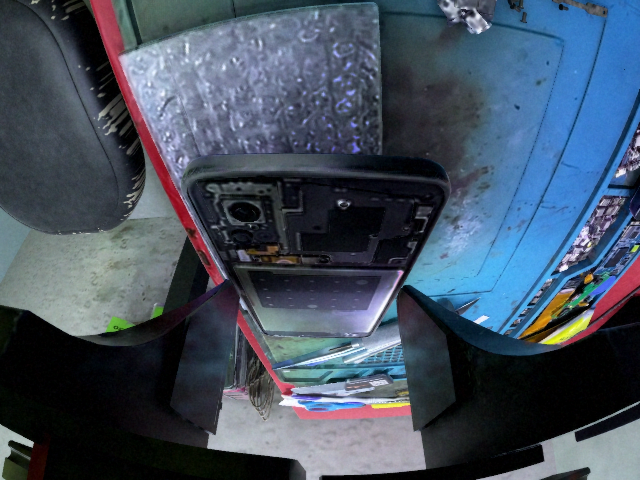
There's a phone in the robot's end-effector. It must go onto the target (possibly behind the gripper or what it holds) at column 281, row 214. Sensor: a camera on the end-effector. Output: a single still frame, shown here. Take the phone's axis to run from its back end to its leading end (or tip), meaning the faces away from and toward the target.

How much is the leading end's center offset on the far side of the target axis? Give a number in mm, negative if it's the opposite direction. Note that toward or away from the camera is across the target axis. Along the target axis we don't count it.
20.2
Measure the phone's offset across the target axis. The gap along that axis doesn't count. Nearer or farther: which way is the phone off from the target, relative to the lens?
Farther
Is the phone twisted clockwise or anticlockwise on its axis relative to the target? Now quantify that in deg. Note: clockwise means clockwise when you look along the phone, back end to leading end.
clockwise, 7°
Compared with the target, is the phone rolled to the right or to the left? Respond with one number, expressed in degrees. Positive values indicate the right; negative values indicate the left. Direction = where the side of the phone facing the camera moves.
7
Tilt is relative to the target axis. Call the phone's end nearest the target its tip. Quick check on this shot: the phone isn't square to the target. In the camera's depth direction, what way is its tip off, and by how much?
Toward the camera, 10°
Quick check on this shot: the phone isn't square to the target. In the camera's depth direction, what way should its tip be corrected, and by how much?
Away from the camera, 10°
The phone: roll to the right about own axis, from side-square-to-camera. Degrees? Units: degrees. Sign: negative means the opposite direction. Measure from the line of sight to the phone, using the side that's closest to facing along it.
-1
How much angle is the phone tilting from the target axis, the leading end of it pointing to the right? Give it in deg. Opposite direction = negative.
0
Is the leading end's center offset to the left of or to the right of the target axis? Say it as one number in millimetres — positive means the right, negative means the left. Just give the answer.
17.7
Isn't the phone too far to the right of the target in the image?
Yes
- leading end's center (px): [316, 280]
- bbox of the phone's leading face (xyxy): [178, 153, 454, 328]
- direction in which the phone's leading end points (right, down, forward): [0.02, -0.86, 0.51]
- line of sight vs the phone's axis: 66°
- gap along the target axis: 20.8 mm
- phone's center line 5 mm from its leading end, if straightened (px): [316, 289]
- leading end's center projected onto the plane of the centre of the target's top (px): [317, 245]
